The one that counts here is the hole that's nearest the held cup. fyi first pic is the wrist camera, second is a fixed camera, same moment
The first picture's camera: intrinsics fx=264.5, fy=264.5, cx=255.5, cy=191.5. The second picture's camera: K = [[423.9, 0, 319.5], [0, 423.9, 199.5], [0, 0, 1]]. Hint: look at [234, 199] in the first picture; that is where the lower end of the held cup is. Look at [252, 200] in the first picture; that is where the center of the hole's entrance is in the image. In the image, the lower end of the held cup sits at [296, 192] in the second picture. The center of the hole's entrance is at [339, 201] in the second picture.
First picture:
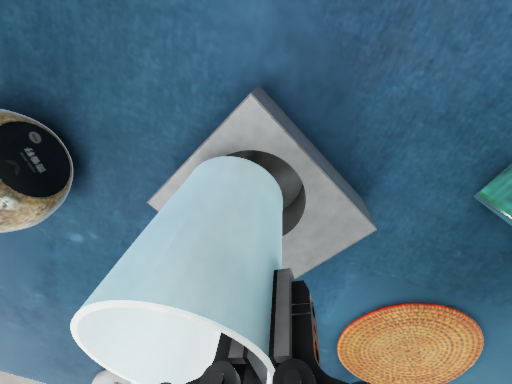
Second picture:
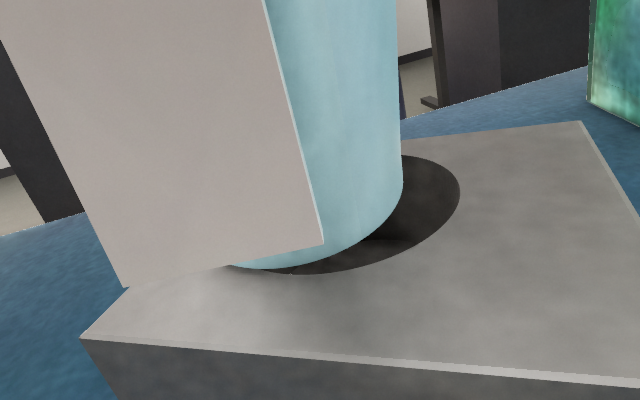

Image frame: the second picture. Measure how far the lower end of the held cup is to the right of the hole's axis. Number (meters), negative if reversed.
-0.0125

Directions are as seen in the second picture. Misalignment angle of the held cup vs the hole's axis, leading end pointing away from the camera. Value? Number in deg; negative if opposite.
+9
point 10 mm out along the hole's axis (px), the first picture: [250, 207]
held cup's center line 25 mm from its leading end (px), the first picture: [225, 224]
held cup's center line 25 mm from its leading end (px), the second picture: [274, 120]
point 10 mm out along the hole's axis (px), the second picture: [332, 173]
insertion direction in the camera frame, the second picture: [0.23, 0.87, 0.43]
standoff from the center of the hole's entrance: 0.0073 m
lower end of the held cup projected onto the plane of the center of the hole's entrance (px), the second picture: [301, 212]
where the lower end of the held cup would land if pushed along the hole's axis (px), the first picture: [236, 194]

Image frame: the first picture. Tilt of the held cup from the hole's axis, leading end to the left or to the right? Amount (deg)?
1° right
